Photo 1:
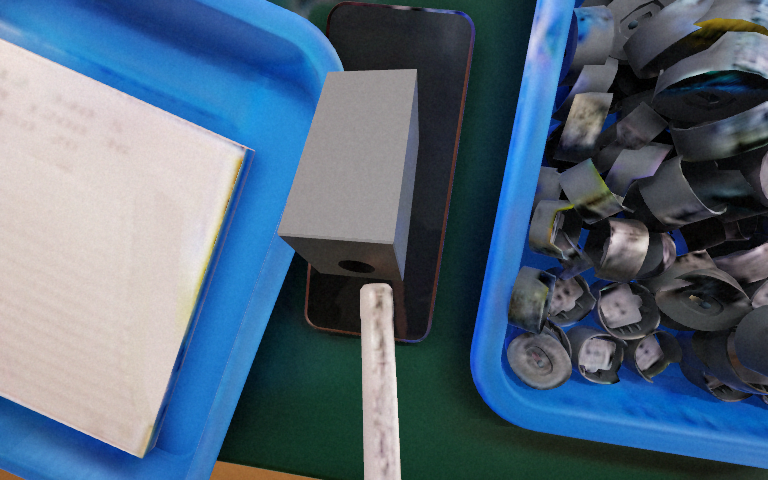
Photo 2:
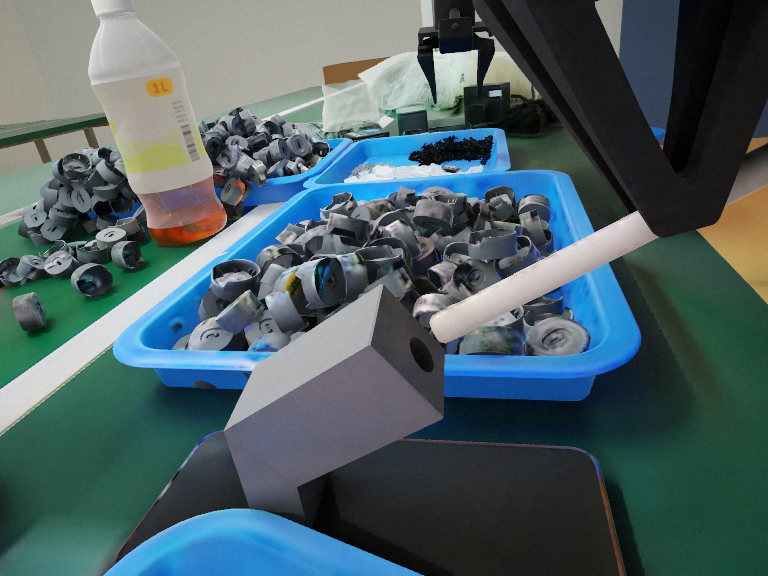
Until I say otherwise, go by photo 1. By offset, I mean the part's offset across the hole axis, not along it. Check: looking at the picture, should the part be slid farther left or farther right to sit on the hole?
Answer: Farther left

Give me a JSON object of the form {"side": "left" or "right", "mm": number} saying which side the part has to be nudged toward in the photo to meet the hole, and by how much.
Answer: {"side": "left", "mm": 6.3}

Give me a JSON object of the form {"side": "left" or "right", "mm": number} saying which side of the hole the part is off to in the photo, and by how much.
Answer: {"side": "right", "mm": 6.3}

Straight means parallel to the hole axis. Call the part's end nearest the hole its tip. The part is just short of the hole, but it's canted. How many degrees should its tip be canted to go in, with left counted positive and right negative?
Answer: -11°

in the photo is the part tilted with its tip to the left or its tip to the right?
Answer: left

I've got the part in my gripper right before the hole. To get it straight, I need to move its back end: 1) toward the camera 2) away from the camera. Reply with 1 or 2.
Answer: 1

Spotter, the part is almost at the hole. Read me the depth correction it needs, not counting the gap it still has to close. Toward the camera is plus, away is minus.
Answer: -2.1 mm

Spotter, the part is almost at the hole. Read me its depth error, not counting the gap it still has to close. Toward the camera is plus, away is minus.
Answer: +2.1 mm
